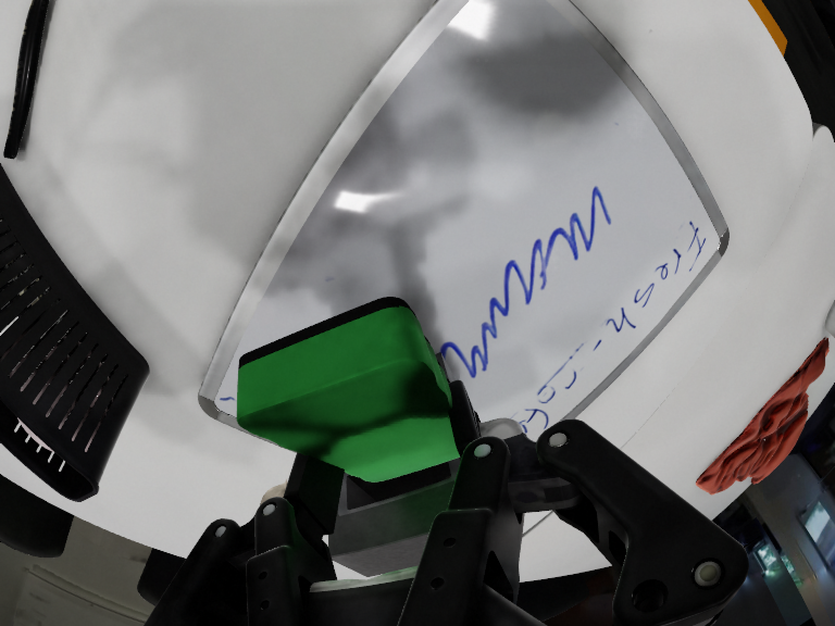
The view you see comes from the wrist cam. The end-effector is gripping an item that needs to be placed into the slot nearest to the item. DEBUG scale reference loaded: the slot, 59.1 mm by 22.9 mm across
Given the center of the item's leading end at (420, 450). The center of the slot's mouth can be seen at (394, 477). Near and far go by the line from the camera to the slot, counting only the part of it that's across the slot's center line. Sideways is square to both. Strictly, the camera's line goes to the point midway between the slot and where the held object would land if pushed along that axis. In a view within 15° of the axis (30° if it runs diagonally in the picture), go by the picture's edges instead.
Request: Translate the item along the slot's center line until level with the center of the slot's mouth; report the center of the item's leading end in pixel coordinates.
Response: (428, 460)

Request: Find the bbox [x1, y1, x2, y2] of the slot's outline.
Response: [346, 441, 452, 510]

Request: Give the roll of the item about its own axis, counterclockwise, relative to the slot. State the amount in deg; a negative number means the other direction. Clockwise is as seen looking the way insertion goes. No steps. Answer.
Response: -1

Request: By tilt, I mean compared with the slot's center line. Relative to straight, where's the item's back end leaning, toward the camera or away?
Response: It's leaning toward the camera.

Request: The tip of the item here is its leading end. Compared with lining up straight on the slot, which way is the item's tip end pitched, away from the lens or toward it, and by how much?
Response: Away from the lens, 20°

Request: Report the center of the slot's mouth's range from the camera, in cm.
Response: 19.8 cm

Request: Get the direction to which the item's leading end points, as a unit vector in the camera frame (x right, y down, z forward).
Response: [0.28, 0.54, 0.80]

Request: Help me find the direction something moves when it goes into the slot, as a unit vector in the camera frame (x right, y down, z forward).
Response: [0.41, 0.75, 0.52]
